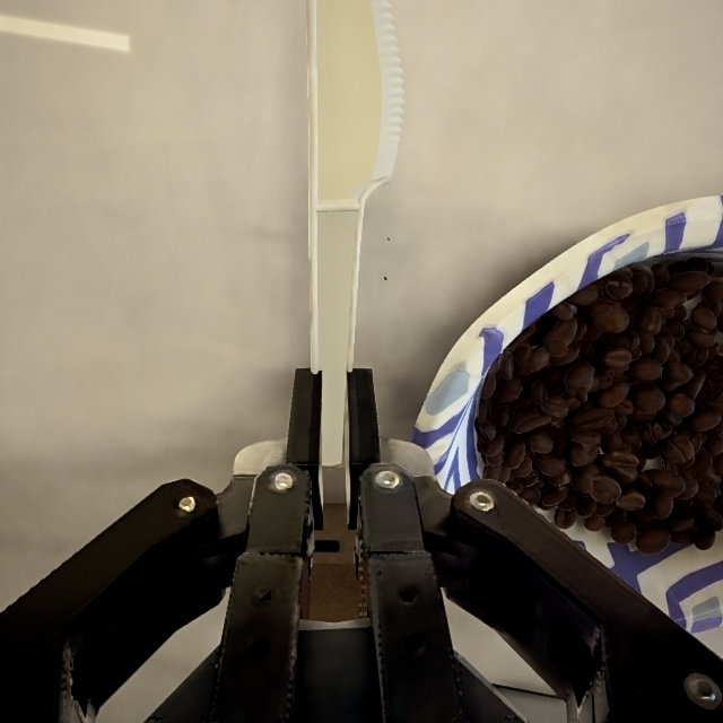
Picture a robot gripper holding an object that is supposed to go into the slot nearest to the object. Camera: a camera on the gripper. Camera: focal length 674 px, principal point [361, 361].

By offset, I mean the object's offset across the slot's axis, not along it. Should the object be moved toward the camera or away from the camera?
away from the camera
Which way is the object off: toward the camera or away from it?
Toward the camera, 3.8 mm.
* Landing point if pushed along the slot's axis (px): [325, 555]
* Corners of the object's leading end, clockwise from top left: [312, 464], [346, 462], [347, 470], [313, 472]
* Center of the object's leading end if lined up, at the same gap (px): [324, 459]
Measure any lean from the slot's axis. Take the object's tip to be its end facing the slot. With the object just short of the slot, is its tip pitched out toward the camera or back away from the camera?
Back away from the camera
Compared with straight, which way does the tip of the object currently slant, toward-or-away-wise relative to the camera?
Away from the camera
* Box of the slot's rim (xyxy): [301, 540, 339, 552]
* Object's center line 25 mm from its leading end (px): [331, 402]
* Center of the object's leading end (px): [329, 467]
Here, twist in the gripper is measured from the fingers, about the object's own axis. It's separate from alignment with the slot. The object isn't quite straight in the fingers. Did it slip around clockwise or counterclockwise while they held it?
It slipped around counterclockwise, 5 degrees.
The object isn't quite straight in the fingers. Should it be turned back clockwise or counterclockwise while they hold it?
It should be turned back clockwise, 5 degrees.
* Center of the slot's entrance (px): [321, 546]
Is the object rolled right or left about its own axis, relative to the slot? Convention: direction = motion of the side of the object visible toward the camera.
Right
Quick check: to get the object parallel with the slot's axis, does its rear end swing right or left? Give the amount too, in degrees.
1° right
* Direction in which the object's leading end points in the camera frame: [-0.04, 0.79, 0.61]
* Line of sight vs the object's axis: 43°
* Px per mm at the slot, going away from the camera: 2.3
